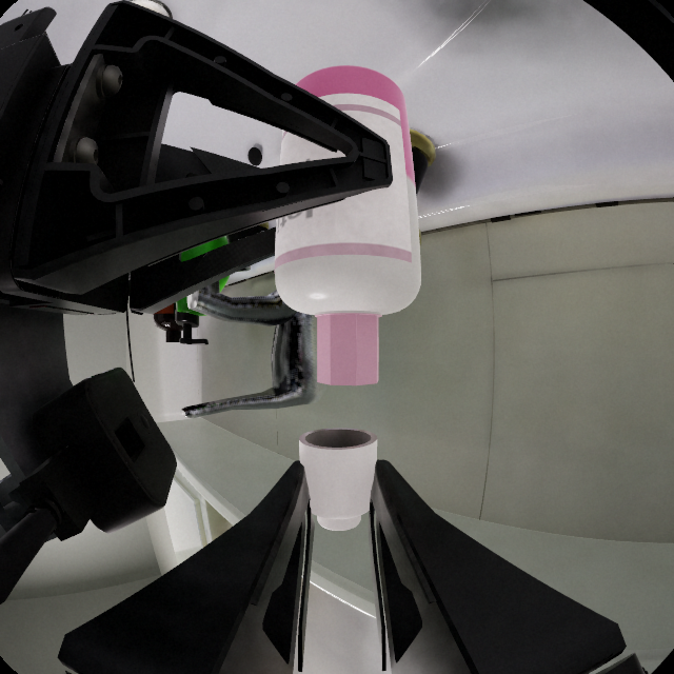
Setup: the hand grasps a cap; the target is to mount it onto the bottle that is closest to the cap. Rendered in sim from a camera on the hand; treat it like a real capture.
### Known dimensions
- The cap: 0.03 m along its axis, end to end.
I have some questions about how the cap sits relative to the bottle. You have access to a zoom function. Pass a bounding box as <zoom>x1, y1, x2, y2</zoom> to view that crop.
<zoom>260, 340, 450, 530</zoom>
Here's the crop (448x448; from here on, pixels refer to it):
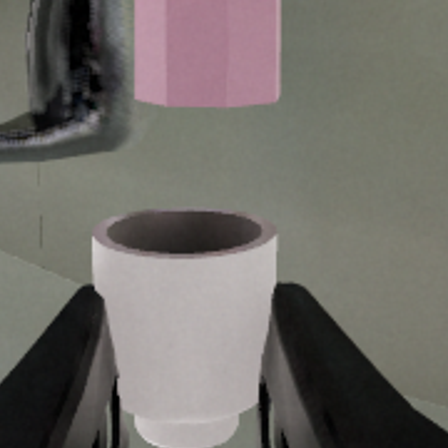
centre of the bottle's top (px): x=209, y=98
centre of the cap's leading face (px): x=184, y=230
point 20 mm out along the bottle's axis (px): x=209, y=250
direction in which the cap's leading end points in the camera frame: [-0.01, -1.00, 0.03]
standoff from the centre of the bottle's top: 17 mm
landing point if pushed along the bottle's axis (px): x=183, y=98
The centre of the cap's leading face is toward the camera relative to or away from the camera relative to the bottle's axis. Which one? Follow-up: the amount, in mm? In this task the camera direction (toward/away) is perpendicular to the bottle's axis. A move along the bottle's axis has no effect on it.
Unclear from this view: somewhere between 5 mm toward and 6 mm away. I'd look again from closer, or from another side.
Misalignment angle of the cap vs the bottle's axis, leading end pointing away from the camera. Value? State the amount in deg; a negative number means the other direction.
1
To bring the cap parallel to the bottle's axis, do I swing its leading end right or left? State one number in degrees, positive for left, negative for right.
0
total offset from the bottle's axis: 3 mm
